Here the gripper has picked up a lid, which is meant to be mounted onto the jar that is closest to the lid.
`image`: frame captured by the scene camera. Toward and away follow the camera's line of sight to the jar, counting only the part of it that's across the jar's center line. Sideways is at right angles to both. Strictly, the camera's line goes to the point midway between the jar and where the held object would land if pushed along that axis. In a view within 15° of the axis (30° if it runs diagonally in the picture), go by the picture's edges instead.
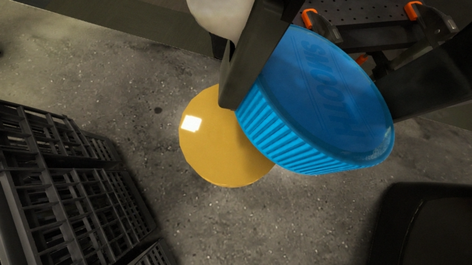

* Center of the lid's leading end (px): [294, 107]
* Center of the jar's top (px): [233, 128]
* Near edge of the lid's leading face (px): [272, 162]
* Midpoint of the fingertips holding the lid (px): [288, 111]
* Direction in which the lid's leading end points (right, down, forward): [-0.31, 0.40, 0.86]
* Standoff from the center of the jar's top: 14.1 mm
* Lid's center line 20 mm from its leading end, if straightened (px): [316, 85]
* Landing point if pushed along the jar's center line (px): [284, 116]
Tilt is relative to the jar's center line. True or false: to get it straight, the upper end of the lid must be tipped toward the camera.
True
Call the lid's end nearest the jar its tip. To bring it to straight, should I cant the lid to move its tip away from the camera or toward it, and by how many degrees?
Tip away from the camera, 17°
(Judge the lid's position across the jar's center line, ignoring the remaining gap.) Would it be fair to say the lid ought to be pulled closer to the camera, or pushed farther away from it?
pulled
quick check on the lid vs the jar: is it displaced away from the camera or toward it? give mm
away from the camera, 24.6 mm
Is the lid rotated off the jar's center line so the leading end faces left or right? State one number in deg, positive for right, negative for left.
-8
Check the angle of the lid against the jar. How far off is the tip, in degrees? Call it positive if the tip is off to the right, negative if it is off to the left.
-8°
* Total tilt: 18 degrees
